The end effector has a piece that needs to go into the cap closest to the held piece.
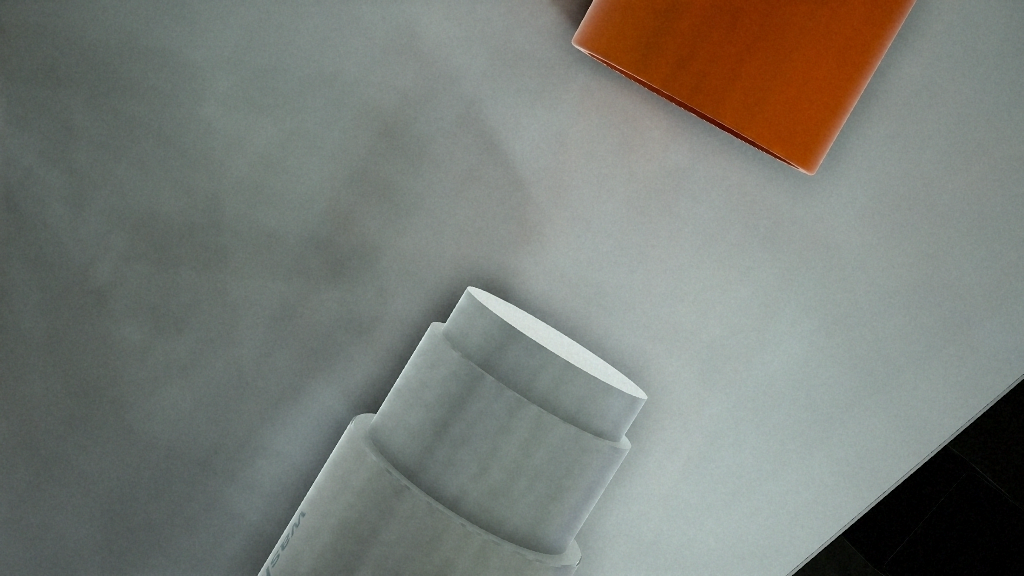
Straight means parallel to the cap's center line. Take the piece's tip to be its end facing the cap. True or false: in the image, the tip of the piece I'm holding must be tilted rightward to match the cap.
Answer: False

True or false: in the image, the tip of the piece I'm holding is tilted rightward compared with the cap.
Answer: True

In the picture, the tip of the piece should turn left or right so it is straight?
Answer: left

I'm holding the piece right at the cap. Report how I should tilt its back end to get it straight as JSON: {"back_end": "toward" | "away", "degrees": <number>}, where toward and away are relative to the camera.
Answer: {"back_end": "away", "degrees": 5.8}
